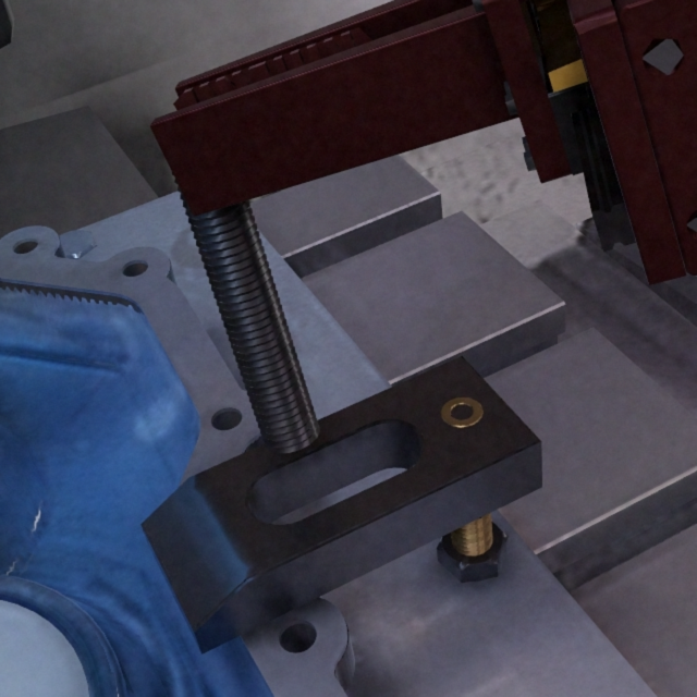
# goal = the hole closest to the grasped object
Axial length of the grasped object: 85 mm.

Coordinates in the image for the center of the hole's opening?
(337, 469)
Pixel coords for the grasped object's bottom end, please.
(292, 435)
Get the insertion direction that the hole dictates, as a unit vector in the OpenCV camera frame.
[0.13, 0.74, 0.66]
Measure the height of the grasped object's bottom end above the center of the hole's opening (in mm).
11 mm
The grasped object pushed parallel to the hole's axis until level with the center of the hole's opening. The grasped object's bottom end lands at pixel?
(298, 465)
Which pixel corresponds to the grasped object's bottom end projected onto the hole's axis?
(331, 440)
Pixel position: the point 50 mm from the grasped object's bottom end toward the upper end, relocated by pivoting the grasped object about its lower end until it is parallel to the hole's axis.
(257, 284)
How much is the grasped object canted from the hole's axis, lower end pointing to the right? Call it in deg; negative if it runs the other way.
5
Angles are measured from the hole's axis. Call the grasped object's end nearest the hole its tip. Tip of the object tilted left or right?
Right
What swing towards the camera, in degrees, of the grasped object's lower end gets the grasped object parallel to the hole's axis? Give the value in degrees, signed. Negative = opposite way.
-12
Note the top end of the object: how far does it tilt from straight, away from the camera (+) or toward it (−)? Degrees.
12°
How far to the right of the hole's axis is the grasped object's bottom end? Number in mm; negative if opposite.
-10
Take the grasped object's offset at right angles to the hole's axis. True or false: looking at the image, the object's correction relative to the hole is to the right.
True
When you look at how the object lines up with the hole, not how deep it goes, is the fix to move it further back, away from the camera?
No
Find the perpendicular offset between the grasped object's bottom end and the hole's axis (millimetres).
11 mm
